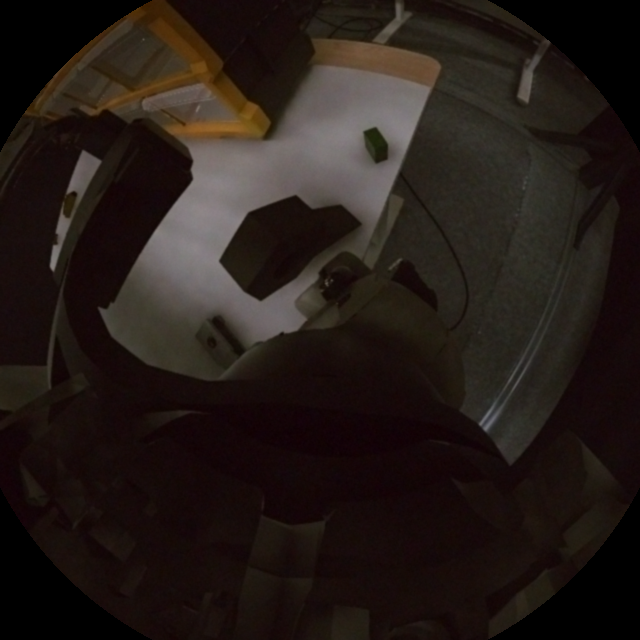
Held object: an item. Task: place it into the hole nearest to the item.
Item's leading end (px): (307, 288)
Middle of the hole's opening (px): (289, 264)
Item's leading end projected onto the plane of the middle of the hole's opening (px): (286, 266)
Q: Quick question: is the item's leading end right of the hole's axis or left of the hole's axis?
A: Left
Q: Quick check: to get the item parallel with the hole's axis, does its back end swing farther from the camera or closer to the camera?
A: Closer
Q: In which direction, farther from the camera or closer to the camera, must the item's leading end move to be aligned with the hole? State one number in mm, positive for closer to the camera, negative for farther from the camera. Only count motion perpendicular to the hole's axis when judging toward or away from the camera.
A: -3
